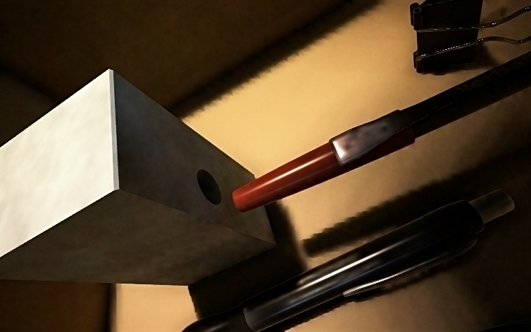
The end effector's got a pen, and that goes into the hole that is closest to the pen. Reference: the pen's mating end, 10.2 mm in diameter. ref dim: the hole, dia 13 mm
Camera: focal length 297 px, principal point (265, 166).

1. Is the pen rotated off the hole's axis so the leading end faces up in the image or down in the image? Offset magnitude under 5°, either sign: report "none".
none
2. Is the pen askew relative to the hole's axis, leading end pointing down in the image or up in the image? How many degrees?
2.2° up
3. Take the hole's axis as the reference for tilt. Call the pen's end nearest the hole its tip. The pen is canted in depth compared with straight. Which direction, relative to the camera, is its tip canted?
Toward the camera
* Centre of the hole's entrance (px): (209, 186)
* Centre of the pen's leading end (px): (237, 202)
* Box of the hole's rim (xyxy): [197, 169, 221, 204]
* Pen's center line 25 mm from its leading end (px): (307, 170)
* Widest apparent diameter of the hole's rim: 39 px
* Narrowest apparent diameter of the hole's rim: 17 px
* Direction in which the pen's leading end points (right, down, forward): [-0.88, 0.42, 0.21]
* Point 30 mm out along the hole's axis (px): (289, 144)
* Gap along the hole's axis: 6.0 mm
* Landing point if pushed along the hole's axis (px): (222, 210)
